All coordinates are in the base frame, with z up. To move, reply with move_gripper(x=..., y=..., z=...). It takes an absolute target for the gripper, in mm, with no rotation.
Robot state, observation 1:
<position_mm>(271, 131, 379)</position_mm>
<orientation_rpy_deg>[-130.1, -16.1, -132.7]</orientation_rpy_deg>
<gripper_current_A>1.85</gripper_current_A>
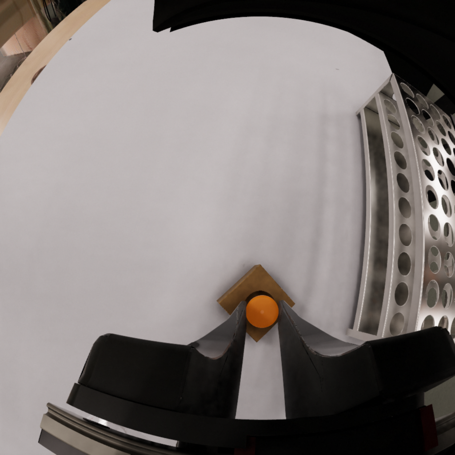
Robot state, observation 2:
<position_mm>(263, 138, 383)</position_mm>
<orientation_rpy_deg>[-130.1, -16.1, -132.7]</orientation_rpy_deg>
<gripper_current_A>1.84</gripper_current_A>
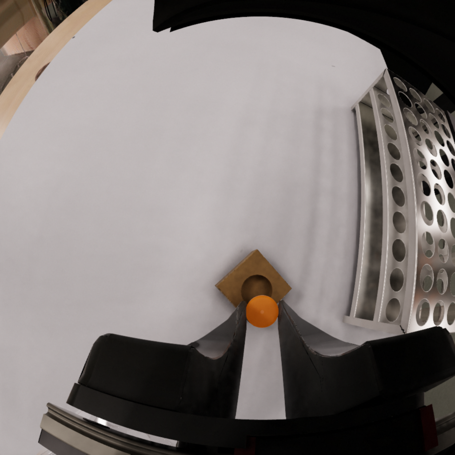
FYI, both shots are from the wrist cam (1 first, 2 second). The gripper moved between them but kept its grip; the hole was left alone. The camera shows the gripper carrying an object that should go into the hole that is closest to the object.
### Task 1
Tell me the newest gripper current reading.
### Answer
1.84 A

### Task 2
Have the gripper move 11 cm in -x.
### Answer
move_gripper(x=153, y=138, z=383)

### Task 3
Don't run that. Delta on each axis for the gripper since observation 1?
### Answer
(-8, 7, 4)

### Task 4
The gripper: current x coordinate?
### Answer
263
